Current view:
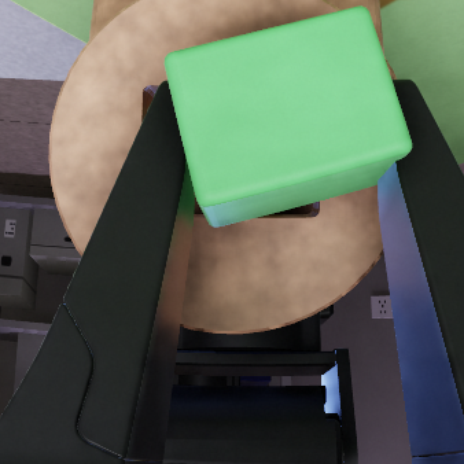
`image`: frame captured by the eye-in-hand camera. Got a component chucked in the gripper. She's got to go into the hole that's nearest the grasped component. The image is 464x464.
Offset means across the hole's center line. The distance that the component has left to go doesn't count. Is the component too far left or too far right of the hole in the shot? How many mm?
Right, 7.8 mm
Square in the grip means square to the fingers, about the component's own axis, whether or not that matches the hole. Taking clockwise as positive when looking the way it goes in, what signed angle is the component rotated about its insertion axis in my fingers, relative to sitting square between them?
-14°
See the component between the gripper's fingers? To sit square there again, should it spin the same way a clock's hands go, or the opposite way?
It should spin the same way as a clock's hands, by 14°.
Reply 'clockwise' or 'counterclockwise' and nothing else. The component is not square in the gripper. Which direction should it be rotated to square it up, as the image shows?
clockwise
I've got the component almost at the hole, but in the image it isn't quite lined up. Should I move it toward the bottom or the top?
bottom
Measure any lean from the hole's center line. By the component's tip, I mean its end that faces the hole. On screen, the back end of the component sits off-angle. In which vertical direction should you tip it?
Down
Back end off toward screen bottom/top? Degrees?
Toward screen top, 8°
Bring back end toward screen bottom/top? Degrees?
Toward screen bottom, 8°
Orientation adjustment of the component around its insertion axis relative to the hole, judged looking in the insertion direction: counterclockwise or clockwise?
clockwise
